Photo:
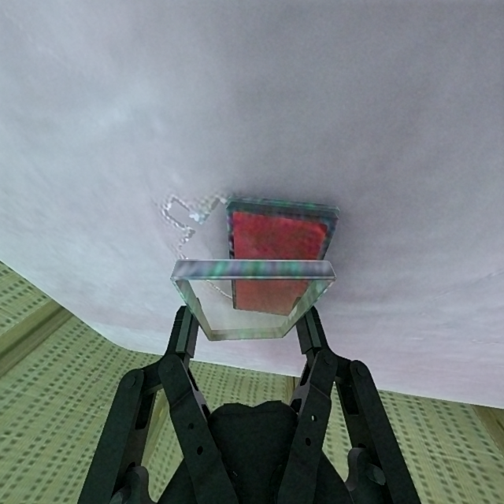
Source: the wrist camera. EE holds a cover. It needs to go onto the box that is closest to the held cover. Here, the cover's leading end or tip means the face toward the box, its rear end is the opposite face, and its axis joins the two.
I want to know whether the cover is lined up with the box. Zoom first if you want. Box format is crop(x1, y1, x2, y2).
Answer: crop(110, 110, 400, 400)
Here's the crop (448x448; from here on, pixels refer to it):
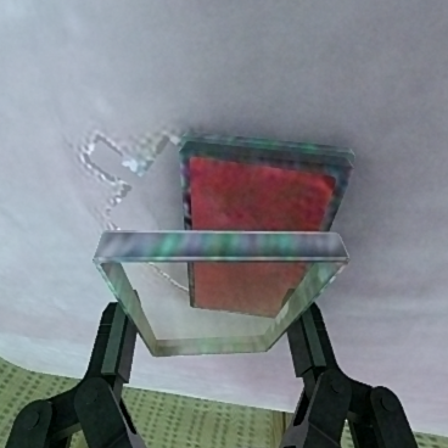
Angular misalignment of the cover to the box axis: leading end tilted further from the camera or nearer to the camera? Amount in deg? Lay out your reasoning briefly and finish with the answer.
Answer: If it were straight, the cover would be seen about 57° from end-on
It's seen about 69° from end-on
Its rear end leans 69 - 57 = 12° further from the camera, so its leading end points nearer to the camera
Answer: 12° nearer
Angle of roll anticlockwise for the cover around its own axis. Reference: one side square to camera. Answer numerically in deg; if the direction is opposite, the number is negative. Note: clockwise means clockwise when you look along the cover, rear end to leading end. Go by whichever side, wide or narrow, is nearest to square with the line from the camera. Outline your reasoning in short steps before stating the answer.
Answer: Across its leading end, its midline runs from (136, 306) to (290, 304)
Square to the camera, that would run from (137, 308) to (291, 302)
So it's rolled about 4° clockwise
Answer: -4
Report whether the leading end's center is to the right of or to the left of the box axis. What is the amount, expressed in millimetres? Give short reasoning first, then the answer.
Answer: Leading end at (215, 305), box at (248, 257)
Gap along the axis ≈ 28.0 mm
Pushed straight on, it lands at (224, 265)
Its miss has a component of 22.7 px to the left
Scale that way ≈ 1.69 px/mm
Offset = 22.7 / 1.69 = 13.4 mm
Answer: 13.4 mm left
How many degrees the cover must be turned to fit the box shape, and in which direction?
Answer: 3° counterclockwise
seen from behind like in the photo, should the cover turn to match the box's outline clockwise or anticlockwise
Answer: anticlockwise
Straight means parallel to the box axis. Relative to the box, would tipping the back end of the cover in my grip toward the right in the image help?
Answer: No
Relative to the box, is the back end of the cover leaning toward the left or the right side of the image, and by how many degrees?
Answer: Toward the right side, 13 degrees
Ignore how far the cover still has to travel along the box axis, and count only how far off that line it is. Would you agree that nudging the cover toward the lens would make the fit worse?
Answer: No
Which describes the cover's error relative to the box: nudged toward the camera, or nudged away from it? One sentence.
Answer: It's nudged away from the camera.
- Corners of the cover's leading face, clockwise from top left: (98, 229), (343, 231), (265, 338), (153, 340)
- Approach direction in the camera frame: [0.18, -0.60, 0.78]
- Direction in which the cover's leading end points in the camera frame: [-0.04, -0.77, 0.64]
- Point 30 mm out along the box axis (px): (243, 302)
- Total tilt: 18°
